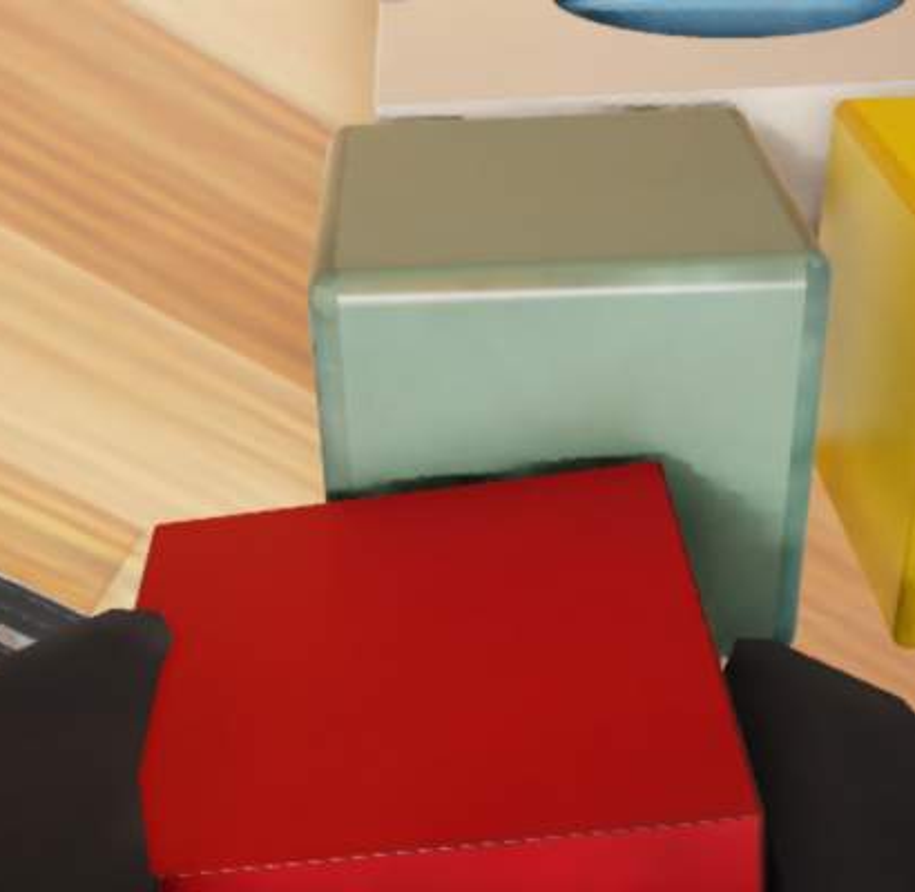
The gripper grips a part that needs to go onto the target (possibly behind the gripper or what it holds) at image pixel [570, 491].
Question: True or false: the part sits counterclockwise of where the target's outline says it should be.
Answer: True.

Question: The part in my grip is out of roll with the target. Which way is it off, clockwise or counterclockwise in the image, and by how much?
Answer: Counterclockwise, by 6°.

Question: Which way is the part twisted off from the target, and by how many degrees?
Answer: Counterclockwise, 6°

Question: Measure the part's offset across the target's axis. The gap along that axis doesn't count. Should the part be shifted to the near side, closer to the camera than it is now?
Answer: Yes

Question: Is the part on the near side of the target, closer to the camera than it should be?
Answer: No

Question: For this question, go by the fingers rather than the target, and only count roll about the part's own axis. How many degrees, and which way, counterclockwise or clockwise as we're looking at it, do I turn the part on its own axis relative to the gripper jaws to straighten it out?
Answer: 11 degrees clockwise

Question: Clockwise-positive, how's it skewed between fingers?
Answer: -11°

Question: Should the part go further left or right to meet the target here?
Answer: right
